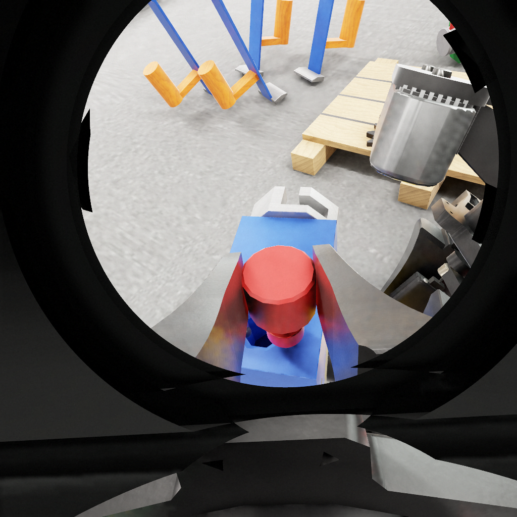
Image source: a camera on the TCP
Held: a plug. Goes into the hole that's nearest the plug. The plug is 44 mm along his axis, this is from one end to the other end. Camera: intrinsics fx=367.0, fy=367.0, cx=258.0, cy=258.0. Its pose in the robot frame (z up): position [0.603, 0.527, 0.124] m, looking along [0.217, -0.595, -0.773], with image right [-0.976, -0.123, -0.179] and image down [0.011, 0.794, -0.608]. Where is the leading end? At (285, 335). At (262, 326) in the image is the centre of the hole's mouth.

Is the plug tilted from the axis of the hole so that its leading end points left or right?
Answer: left
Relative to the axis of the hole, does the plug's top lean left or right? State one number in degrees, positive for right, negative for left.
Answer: 4
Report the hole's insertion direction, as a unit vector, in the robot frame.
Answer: [0.00, 0.00, -1.00]
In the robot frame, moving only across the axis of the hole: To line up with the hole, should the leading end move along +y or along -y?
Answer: -y
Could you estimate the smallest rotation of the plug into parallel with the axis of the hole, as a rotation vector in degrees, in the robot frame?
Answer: [-4, 3, 0]
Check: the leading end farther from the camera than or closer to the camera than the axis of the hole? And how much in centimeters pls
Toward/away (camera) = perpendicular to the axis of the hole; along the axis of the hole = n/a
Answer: closer, 0.9 cm
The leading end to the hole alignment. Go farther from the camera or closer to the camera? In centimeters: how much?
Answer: farther, 0.9 cm
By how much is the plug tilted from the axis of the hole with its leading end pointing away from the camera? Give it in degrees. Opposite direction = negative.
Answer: -2
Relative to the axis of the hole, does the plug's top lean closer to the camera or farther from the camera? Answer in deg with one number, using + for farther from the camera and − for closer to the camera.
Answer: 2
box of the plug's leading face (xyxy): [270, 321, 301, 349]
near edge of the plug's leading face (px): (290, 348)
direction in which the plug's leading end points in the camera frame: [0.12, 0.66, 0.74]
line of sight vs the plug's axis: 30°
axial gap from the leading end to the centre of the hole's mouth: 0.2 cm
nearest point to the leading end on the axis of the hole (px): (261, 324)
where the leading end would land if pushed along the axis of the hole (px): (286, 337)
